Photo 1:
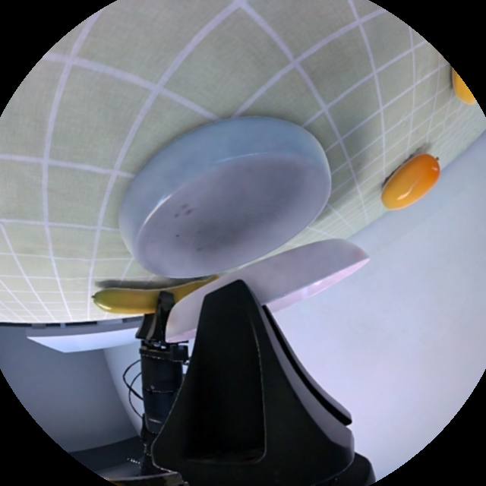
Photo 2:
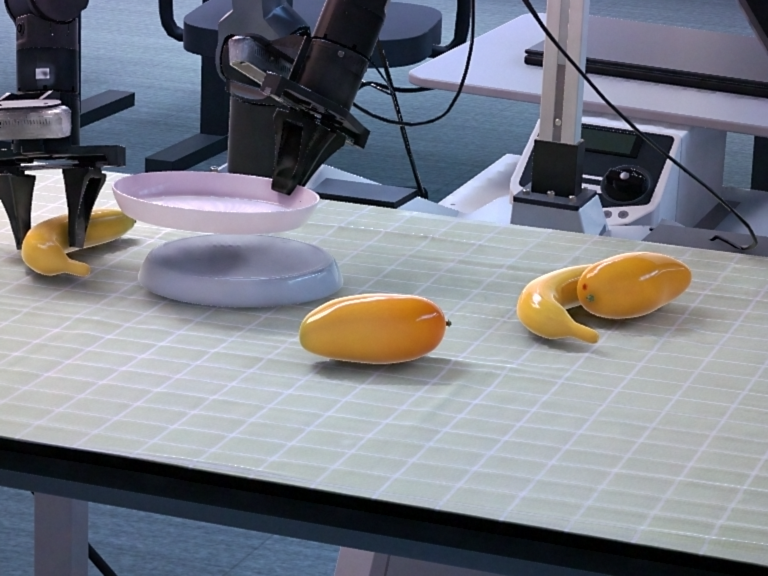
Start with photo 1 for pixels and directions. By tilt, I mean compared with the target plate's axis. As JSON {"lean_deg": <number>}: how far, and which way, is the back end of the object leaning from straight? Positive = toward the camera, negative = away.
{"lean_deg": 4}
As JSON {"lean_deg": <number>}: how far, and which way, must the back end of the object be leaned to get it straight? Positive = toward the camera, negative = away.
{"lean_deg": -4}
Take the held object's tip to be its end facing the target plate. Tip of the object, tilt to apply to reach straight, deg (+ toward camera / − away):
4°
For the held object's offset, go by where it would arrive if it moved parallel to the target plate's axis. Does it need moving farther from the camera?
No.
